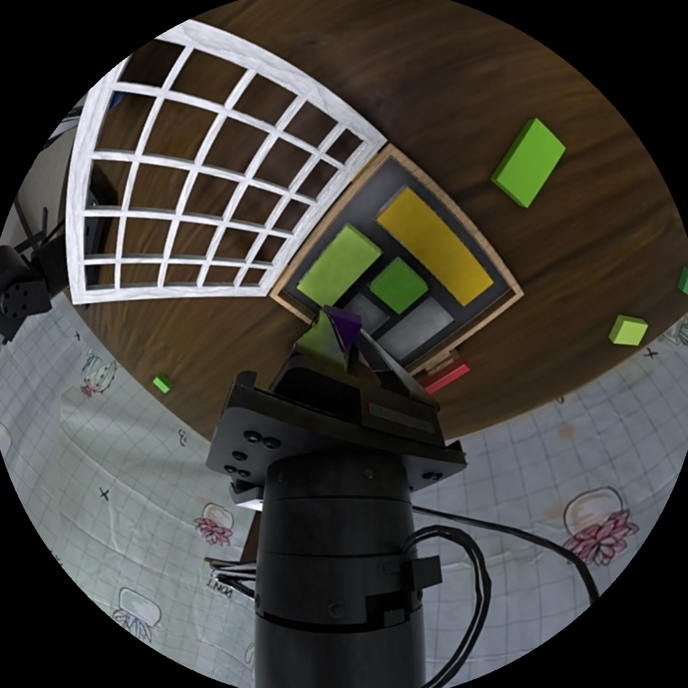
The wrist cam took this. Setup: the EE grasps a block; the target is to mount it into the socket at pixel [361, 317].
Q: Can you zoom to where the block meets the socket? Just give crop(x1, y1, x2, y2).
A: crop(260, 240, 410, 390)
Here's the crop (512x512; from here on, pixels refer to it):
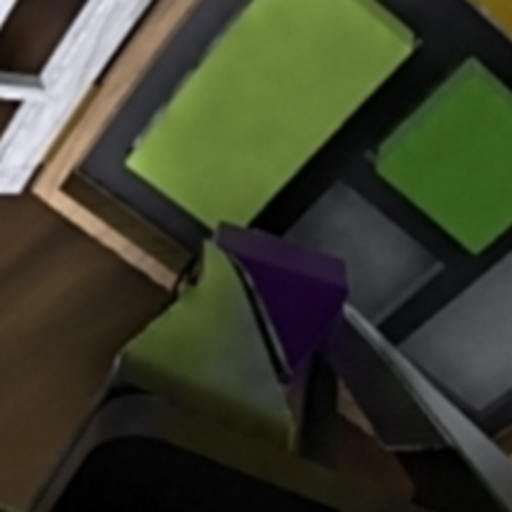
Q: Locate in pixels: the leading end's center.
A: (260, 290)
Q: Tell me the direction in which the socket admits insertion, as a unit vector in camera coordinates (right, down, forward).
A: [0.16, -0.62, 0.77]
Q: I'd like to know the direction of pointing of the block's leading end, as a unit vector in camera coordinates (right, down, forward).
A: [-0.02, -0.64, 0.77]
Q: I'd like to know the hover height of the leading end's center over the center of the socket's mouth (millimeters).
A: 11.7 mm
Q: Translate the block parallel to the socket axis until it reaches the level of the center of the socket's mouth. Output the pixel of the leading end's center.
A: (269, 261)
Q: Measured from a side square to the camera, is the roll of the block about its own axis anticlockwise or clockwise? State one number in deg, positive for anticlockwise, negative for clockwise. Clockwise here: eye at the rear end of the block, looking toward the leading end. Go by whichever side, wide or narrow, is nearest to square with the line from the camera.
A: -21
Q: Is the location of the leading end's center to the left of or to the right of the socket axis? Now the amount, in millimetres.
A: left, 16.5 mm
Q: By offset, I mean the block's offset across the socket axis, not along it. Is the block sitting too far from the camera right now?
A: Yes
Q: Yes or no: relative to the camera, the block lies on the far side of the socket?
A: Yes
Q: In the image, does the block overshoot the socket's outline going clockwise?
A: No.
